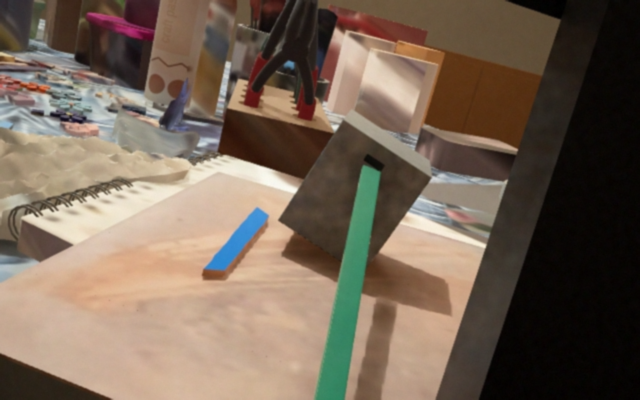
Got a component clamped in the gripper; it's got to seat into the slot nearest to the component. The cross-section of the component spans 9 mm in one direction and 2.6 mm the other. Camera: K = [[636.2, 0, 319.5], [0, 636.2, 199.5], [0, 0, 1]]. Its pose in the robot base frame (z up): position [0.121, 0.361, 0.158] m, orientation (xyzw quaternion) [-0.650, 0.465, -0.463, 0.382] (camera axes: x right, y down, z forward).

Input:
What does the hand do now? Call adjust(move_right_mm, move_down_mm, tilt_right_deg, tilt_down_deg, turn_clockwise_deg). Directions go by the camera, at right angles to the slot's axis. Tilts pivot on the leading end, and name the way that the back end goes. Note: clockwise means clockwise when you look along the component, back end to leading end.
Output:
adjust(0.9, -2.3, 0, -11, 11)
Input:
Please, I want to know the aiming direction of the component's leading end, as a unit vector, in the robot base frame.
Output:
[0.98, 0.04, 0.18]
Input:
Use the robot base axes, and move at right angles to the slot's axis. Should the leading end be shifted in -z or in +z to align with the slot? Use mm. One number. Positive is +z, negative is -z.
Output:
2.4
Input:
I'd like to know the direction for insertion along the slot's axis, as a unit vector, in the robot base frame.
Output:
[1.00, 0.00, 0.00]
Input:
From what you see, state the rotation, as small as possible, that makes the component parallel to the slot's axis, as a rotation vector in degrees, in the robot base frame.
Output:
[0, 11, -2]
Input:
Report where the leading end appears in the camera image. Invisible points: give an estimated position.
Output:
[371, 170]
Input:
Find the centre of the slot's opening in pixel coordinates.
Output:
[374, 162]
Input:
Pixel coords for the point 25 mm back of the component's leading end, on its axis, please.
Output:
[367, 192]
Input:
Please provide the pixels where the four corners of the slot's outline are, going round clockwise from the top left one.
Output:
[367, 153], [385, 165], [380, 171], [362, 160]
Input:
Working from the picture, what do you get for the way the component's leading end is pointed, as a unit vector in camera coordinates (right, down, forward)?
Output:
[0.14, -0.43, 0.89]
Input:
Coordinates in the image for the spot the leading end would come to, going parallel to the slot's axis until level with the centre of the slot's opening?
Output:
[372, 167]
